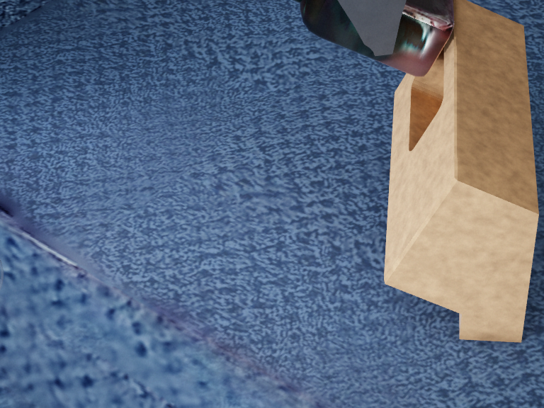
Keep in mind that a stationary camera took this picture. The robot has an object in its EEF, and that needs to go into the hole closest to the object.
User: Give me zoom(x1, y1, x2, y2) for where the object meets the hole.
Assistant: zoom(314, 0, 544, 230)
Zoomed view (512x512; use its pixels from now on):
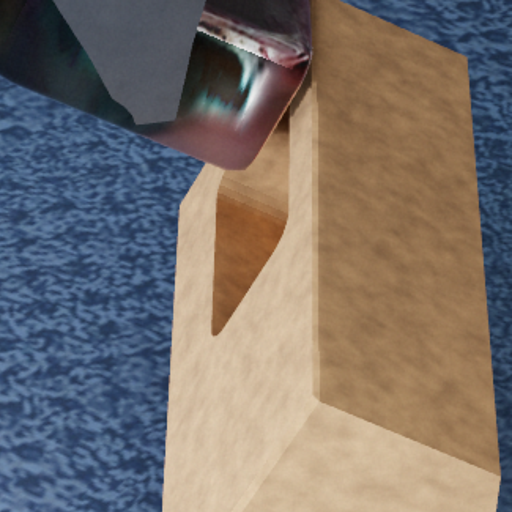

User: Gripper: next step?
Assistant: Roll the object 2° clockwise, as seen from its back end. Move the object 17.4 mm toward the bottom of the picture and 12.6 mm nearer to the camera. Then slide it straight in.

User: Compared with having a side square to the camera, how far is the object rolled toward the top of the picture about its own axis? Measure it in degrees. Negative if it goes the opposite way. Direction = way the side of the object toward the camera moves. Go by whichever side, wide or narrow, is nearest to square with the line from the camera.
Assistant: -27

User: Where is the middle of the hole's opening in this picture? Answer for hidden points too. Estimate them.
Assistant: (251, 203)

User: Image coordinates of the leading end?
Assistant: (276, 58)

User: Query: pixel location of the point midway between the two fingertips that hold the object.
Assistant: (149, 36)

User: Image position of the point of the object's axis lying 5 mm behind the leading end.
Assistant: (240, 43)

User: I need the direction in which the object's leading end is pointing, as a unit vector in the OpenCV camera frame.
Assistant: [0.92, 0.35, 0.19]

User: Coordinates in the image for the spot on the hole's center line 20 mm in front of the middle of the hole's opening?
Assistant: (102, 140)

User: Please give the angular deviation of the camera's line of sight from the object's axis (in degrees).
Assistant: 75°

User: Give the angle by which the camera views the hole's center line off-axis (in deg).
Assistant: 75°

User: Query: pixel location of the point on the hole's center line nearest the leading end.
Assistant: (241, 199)

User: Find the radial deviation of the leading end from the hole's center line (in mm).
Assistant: 21.5 mm
